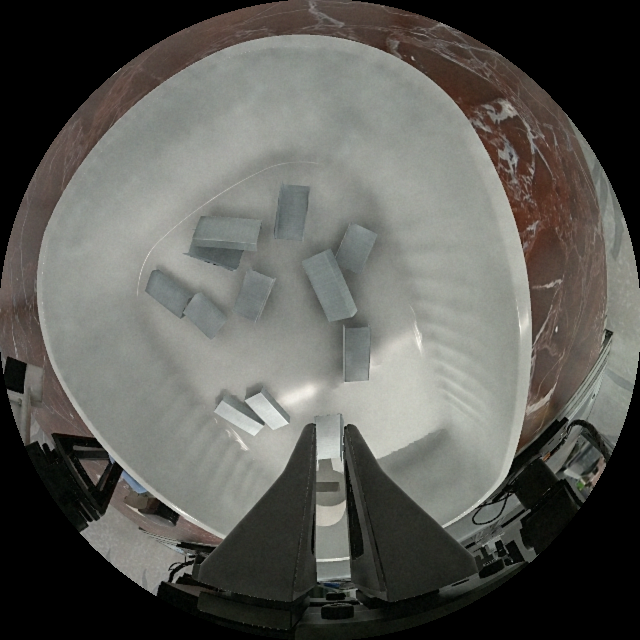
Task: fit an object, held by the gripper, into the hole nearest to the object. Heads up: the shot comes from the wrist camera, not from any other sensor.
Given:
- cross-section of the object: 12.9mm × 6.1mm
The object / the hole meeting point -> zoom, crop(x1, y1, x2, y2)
crop(280, 400, 410, 530)
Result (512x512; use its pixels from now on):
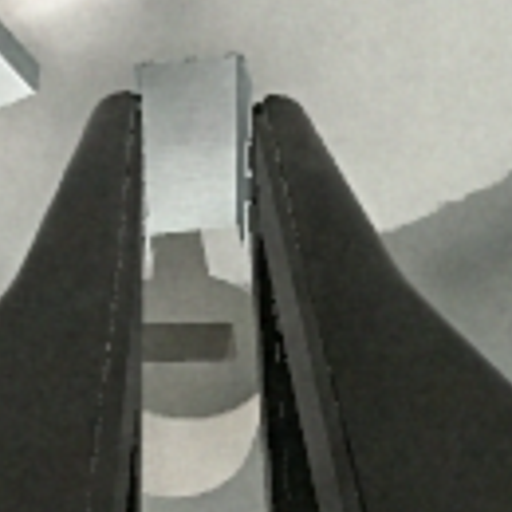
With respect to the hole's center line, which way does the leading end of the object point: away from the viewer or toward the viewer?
toward
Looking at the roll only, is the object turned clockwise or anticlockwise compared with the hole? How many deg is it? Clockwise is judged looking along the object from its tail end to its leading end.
anticlockwise, 4 degrees
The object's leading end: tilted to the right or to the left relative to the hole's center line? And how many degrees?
right, 6 degrees
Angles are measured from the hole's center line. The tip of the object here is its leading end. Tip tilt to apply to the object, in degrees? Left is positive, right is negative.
+6°
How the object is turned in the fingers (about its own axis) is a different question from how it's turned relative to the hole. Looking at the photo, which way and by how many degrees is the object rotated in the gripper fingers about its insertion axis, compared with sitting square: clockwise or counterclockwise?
counterclockwise, 6°
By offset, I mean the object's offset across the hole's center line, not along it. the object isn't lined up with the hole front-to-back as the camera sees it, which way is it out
back, away from the camera
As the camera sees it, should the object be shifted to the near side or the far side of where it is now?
the near side
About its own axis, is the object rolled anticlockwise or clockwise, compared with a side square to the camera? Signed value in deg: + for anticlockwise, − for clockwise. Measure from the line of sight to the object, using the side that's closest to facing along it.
7
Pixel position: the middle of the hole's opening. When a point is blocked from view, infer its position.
(186, 342)
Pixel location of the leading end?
(194, 243)
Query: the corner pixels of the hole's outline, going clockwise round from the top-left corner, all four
(135, 323), (233, 321), (237, 360), (136, 362)
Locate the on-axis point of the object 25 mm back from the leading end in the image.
(191, 102)
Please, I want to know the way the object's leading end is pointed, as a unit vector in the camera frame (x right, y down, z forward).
[0.04, 0.98, 0.20]
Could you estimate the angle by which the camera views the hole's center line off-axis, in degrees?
31 degrees
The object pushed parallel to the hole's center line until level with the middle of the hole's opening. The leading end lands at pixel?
(186, 305)
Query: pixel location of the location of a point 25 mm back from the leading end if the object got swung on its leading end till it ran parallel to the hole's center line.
(211, 115)
